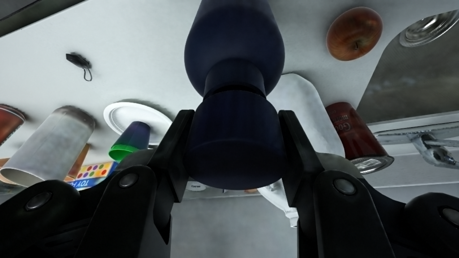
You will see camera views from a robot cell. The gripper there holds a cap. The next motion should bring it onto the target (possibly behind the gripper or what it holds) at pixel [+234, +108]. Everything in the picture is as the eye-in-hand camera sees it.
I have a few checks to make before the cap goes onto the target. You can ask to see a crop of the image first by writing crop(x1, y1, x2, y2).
crop(150, 50, 310, 210)
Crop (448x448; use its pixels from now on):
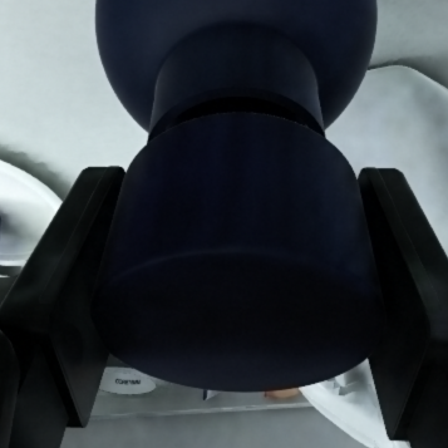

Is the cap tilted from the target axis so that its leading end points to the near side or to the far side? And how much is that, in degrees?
far side, 3.7 deg

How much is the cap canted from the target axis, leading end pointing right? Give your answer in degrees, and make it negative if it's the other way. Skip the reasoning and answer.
1.5

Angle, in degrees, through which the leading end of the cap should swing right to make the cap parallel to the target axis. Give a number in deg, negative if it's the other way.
-1.5

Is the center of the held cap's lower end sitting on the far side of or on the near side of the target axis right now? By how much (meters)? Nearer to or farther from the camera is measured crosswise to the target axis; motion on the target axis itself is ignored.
near side, 0.0017 m

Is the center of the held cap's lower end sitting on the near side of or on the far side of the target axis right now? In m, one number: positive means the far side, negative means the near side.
-0.0017
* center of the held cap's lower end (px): [238, 207]
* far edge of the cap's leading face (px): [239, 274]
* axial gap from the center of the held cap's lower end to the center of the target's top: 0.0129 m
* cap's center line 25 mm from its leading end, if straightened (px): [240, 336]
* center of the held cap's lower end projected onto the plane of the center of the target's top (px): [238, 157]
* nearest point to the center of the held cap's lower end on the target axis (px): [236, 213]
